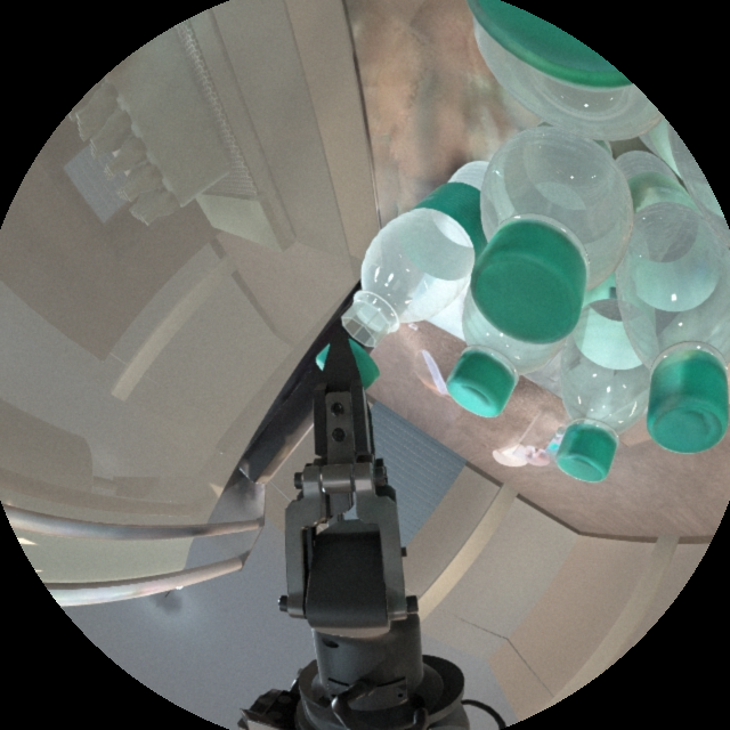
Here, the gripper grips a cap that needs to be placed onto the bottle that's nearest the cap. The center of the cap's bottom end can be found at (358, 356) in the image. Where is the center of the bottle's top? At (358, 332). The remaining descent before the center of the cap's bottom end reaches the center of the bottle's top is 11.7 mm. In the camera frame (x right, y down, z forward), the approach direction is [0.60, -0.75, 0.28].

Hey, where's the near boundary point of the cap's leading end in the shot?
(364, 349)
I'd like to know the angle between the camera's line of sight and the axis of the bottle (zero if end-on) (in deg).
69°
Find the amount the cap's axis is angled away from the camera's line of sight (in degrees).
74°
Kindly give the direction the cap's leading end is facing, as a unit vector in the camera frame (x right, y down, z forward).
[0.67, -0.69, 0.27]
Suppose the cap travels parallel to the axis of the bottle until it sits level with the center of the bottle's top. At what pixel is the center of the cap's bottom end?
(371, 340)
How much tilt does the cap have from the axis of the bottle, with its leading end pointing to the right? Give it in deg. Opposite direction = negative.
5
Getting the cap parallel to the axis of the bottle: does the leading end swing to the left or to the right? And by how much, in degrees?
Left, 5°
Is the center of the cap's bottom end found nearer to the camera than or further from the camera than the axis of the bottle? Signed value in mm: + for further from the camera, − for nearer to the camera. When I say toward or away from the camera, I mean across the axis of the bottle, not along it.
-4
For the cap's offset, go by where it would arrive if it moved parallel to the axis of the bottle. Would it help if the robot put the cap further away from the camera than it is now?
Yes
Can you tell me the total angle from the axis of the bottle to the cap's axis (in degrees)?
5°
